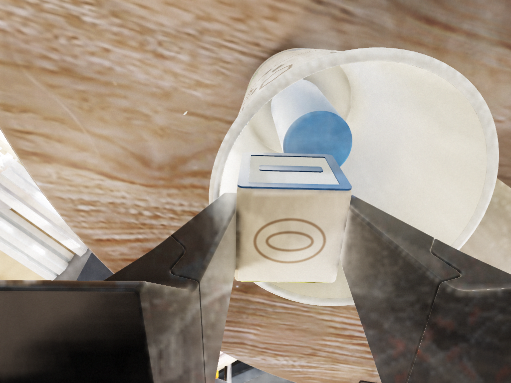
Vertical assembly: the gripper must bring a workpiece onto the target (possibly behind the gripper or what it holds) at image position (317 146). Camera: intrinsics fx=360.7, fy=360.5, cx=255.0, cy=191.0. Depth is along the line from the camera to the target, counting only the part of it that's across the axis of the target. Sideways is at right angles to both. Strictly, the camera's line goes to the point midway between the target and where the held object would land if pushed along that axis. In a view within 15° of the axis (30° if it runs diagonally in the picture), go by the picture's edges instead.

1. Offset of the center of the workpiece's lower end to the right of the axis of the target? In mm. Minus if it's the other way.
-19
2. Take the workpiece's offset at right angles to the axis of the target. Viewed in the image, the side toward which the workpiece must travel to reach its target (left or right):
Right
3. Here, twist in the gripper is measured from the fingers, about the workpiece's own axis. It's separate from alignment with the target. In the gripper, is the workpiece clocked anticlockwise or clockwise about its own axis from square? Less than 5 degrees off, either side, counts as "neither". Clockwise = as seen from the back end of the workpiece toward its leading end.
neither
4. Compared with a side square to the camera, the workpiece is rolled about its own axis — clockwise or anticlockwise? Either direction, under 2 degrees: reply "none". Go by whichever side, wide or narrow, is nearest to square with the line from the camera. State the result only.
Clockwise
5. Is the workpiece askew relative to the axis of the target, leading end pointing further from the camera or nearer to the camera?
Further
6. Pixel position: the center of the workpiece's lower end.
[283, 195]
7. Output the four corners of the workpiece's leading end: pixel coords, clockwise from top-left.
[242, 150], [331, 154], [319, 234], [239, 232]
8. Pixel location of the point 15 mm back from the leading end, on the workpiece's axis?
[287, 217]
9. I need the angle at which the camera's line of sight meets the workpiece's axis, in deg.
27
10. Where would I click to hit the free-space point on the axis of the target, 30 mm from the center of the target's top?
[335, 178]
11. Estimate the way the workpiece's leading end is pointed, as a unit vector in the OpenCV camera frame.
[-0.02, -0.44, 0.90]
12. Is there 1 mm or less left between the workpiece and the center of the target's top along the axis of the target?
No
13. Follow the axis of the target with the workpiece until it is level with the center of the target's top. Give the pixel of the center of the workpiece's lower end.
[273, 156]
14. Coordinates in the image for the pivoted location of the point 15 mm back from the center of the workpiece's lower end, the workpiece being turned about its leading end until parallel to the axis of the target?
[289, 219]
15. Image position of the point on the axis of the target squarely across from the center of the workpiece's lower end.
[337, 183]
